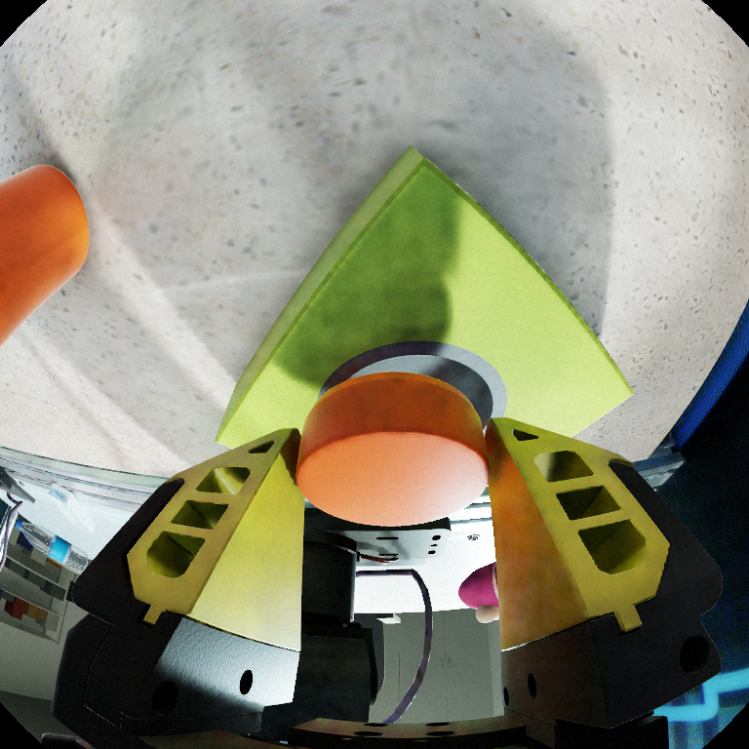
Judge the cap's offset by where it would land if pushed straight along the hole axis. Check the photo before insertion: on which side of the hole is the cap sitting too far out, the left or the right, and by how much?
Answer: The left, 6.5 mm

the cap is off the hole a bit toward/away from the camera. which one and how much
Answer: toward, 4.4 mm
